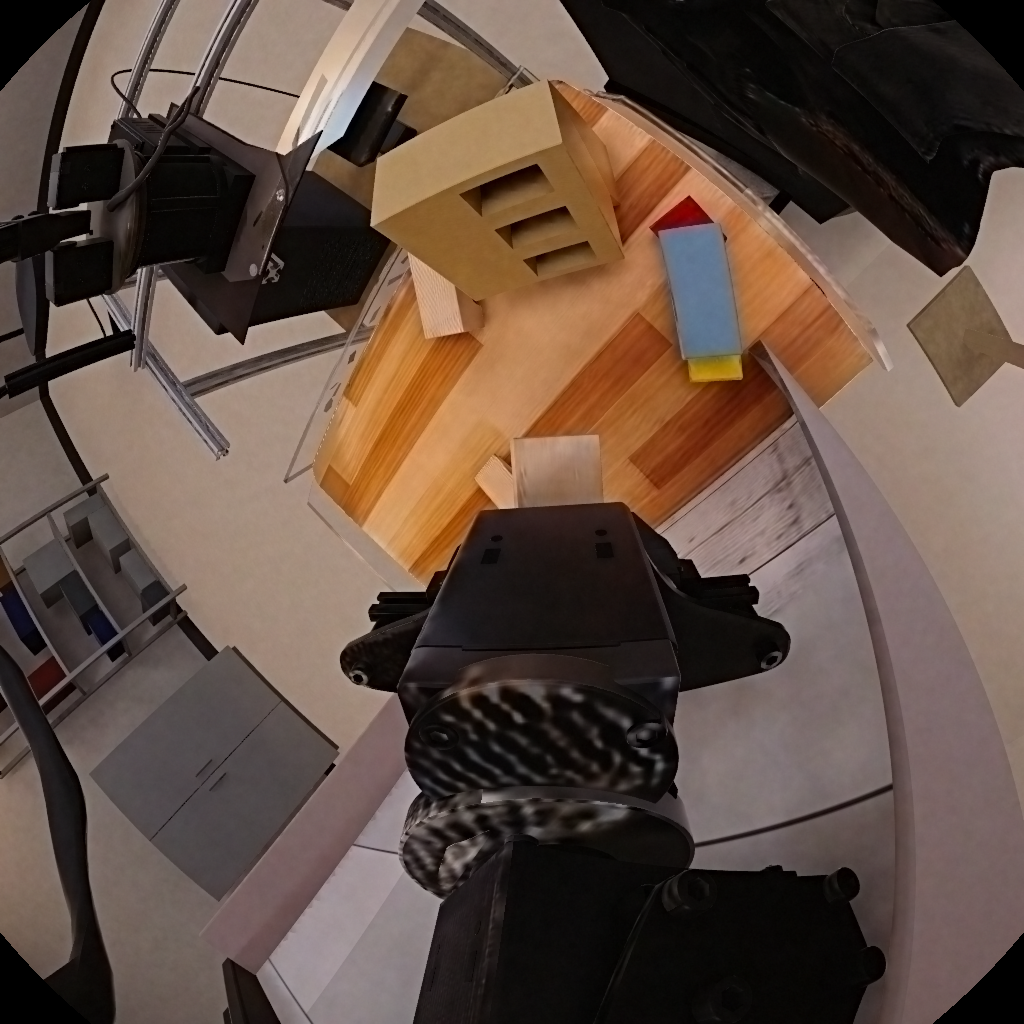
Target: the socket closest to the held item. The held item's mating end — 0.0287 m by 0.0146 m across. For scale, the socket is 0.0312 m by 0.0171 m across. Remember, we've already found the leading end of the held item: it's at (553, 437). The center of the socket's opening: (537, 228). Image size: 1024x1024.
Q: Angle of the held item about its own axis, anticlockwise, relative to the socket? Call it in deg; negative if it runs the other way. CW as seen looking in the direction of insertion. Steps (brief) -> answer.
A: Across its leading end, its midline runs from (511, 439) to (593, 434)
Matched to the socket, that would run from (515, 441) to (593, 432)
So it's rolled about 31° clockwise
Answer: -31
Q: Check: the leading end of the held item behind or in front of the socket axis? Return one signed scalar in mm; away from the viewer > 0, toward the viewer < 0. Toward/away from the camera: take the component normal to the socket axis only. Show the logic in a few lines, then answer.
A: Leading end at (553, 437), socket at (537, 228)
Gap along the axis ≈ 90.4 mm
Pushed straight in, it lands at (529, 225)
Its miss has a component of 4.0 px toward the viewer
Scale that way ≈ 1.45 px/mm
Offset = 4.0 / 1.45 = 2.8 mm
Answer: -2.8
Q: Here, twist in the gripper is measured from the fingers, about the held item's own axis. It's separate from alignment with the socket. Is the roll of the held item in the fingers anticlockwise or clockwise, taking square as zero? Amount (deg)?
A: 12° clockwise
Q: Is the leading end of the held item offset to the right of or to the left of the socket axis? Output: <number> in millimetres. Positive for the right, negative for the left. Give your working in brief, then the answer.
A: Leading end at (553, 437), socket at (537, 228)
Gap along the axis ≈ 90.4 mm
Pushed straight in, it lands at (529, 225)
Its miss has a component of 7.5 px to the left
Scale that way ≈ 2.46 px/mm
Offset = 7.5 / 2.46 = 3.0 mm
Answer: -3.0
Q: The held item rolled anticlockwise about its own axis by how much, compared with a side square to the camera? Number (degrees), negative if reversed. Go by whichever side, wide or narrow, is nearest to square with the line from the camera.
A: -11
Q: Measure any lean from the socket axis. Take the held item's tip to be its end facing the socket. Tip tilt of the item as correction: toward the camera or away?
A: As correction, the tip should be tilted 7° away from the camera.
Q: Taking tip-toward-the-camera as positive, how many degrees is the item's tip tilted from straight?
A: 7 degrees
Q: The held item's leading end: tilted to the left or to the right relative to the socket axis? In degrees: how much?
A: 1° right
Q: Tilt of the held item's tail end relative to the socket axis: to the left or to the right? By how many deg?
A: 1° left
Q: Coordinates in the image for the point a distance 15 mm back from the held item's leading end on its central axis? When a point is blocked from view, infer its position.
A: (556, 480)
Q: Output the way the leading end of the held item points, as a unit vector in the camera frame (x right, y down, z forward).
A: [-0.07, -0.99, -0.07]
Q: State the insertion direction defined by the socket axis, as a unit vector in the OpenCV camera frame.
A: [-0.08, -1.00, 0.06]
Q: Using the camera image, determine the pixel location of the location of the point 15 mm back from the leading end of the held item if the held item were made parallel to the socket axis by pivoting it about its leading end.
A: (556, 480)
